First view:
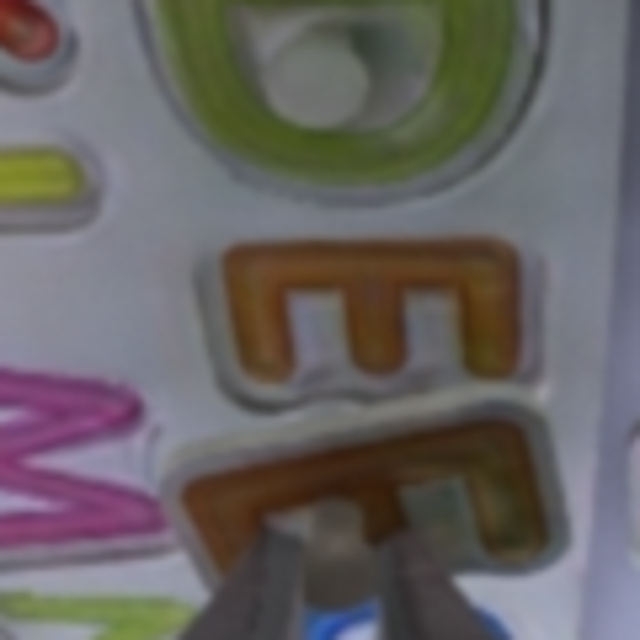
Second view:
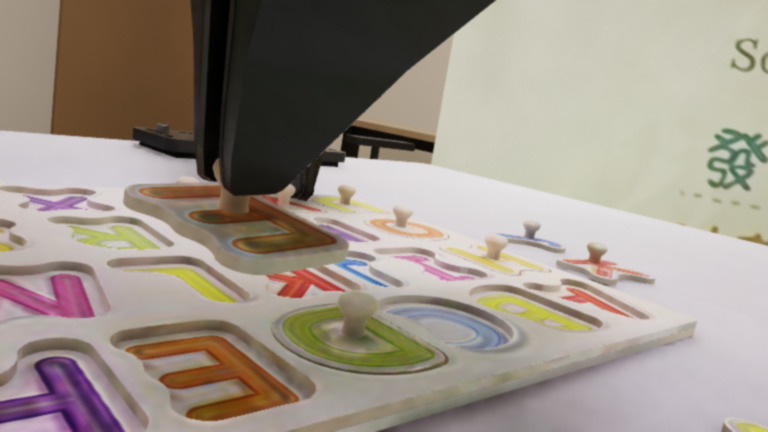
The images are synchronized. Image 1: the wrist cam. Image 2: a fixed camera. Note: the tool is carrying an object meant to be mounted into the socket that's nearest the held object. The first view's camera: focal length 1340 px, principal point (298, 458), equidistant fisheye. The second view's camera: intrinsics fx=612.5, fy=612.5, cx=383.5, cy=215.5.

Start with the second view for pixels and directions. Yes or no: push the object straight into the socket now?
No. Swing the object's rear end 3 degrees left and 5 degrees to the far side, pivoting on its leading end. Twist it 9 degrees clockwise, as seen from its rear end. Move the object 1 mm left and 2 mm to the far side. Then push it straight in.

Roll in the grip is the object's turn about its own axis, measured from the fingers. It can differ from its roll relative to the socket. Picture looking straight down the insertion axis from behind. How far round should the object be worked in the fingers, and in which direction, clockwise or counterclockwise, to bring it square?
15° clockwise
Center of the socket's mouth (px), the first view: (372, 328)
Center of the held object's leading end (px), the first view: (369, 502)
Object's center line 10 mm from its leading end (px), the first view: (372, 569)
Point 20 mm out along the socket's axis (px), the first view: (360, 436)
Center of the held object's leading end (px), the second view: (234, 228)
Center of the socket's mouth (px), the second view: (211, 361)
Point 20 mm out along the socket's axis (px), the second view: (222, 275)
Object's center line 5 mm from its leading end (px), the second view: (238, 206)
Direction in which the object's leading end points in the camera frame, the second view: [-0.23, 0.94, 0.25]
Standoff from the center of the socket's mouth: 31 mm
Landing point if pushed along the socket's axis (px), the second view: (217, 364)
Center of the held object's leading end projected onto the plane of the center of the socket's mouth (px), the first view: (386, 326)
